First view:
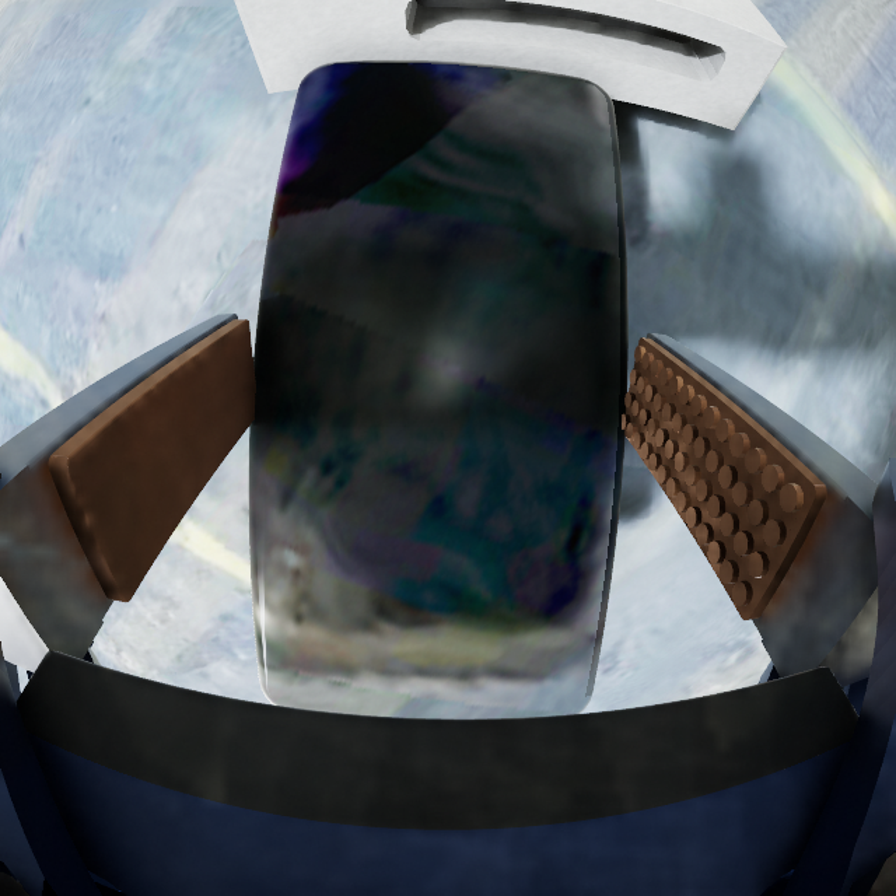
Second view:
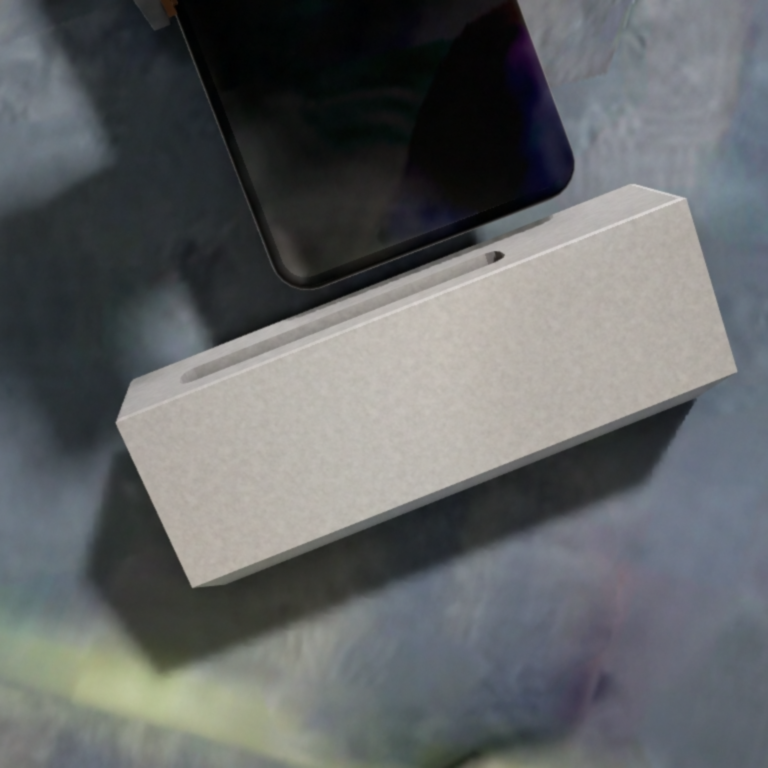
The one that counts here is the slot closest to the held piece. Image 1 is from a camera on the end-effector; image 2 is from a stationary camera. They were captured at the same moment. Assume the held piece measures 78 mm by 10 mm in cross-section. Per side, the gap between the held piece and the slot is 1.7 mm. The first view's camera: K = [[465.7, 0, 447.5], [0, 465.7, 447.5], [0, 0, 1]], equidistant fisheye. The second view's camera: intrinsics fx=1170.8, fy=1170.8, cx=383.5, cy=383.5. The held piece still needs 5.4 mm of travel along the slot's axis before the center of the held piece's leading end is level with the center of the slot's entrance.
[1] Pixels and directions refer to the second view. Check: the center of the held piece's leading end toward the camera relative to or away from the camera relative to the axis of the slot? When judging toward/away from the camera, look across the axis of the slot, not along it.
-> Away
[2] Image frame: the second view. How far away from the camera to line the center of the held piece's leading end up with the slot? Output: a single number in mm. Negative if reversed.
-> -14.2
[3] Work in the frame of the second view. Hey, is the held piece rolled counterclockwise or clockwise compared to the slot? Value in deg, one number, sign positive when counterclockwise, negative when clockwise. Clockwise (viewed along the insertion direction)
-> -2
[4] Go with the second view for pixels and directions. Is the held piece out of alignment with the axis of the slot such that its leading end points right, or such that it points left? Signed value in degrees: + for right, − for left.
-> 0
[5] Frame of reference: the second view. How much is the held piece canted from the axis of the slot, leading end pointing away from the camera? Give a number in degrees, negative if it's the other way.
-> -13
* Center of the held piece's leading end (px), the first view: (458, 69)
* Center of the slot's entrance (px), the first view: (574, 31)
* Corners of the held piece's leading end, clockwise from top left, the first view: (317, 60), (598, 78), (589, 97), (324, 80)
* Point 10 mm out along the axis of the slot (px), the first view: (580, 50)
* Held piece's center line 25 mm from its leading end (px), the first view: (453, 144)
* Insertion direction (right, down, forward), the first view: [0.04, -0.98, 0.17]
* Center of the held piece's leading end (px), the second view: (434, 244)
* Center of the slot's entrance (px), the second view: (341, 316)
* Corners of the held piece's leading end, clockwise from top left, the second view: (300, 294), (571, 191), (565, 194), (302, 295)
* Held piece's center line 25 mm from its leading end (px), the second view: (398, 147)
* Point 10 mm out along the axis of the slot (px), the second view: (326, 276)
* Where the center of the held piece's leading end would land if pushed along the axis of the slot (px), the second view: (442, 264)
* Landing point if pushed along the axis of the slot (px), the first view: (459, 59)
